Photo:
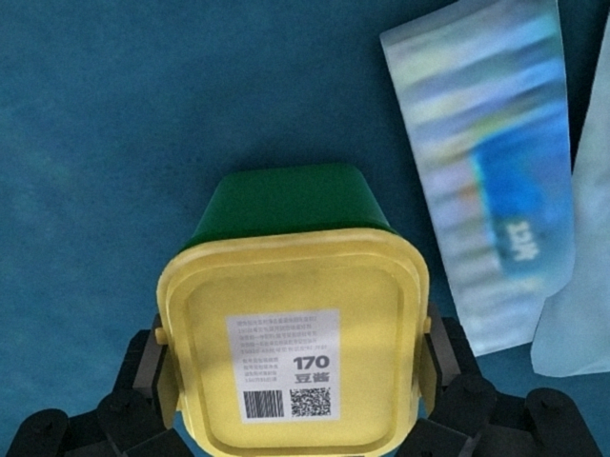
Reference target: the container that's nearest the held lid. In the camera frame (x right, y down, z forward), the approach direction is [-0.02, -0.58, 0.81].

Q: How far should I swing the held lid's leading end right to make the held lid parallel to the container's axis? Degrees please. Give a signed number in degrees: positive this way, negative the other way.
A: 0
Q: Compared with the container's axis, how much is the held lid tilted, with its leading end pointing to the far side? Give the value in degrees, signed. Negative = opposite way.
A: -1
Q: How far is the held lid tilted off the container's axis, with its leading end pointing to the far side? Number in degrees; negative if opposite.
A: -1
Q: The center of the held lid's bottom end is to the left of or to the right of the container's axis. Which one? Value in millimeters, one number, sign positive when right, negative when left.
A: 0
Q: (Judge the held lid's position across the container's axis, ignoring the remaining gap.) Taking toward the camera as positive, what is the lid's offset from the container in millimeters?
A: 5 mm
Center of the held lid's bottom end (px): (295, 357)
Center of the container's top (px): (294, 342)
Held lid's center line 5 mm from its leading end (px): (295, 370)
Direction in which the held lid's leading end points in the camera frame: [-0.03, -0.59, 0.80]
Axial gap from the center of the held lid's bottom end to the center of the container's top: 11 mm
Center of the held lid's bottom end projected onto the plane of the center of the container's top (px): (295, 332)
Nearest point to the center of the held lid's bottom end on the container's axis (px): (294, 367)
